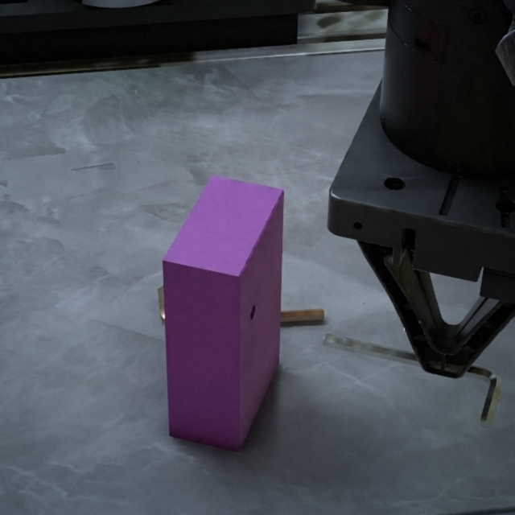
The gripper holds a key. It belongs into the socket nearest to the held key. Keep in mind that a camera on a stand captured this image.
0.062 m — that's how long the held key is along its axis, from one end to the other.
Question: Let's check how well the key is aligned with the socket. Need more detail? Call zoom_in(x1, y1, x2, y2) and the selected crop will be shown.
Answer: zoom_in(190, 190, 440, 440)
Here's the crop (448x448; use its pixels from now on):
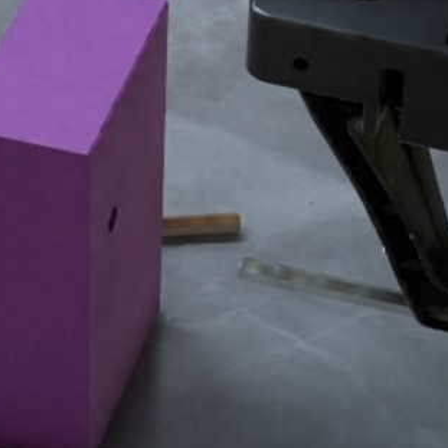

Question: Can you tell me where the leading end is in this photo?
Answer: (240, 267)

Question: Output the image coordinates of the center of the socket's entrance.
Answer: (112, 220)

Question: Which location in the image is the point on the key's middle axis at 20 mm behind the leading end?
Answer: (342, 290)

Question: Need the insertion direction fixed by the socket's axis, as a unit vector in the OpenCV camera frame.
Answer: [-0.95, -0.20, 0.23]

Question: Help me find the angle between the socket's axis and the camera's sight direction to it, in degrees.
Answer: 77

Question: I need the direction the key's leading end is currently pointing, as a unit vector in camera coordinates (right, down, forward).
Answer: [-0.95, -0.20, 0.24]

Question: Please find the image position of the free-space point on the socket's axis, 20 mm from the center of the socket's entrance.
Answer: (210, 241)

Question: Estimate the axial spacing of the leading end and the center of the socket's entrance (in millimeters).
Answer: 28

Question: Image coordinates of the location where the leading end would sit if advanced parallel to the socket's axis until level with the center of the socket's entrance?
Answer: (100, 236)

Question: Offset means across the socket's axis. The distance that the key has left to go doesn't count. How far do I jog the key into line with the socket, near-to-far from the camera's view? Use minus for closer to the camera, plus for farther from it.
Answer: +7 mm
